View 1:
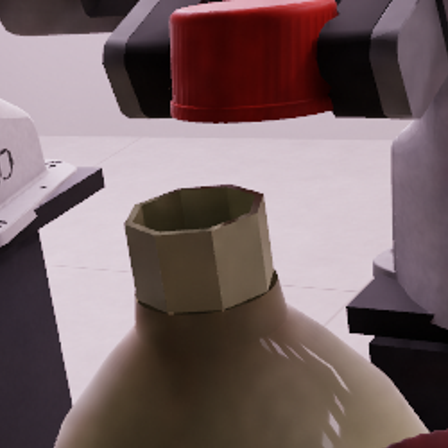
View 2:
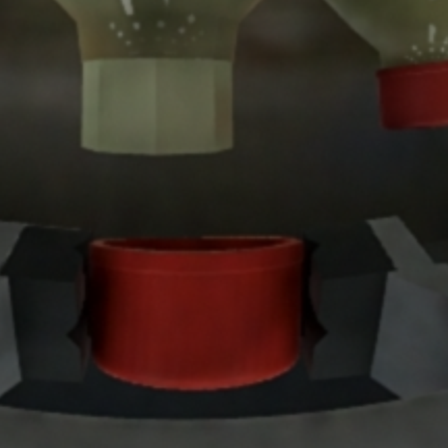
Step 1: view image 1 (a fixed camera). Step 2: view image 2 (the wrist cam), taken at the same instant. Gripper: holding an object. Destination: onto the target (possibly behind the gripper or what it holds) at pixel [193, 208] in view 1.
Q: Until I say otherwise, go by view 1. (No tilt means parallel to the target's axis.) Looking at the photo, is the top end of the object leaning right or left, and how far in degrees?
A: Right, 4.4°
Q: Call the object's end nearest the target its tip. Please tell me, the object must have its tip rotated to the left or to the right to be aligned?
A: To the right.
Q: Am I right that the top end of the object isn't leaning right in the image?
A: No
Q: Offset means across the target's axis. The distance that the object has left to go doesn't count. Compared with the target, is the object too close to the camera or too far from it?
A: Too far
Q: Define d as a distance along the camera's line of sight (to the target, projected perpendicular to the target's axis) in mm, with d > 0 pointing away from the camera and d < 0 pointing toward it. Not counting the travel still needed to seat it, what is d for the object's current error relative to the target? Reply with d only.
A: 10.1
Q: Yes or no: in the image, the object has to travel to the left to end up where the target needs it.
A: Yes
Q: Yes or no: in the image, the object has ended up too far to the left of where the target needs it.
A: No
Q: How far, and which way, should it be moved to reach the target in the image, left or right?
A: 13.7 mm left
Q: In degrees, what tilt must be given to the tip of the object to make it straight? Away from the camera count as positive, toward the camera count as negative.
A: +7.4°
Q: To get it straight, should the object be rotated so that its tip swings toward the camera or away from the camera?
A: Away from the camera
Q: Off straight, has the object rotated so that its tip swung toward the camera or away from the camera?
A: Toward the camera
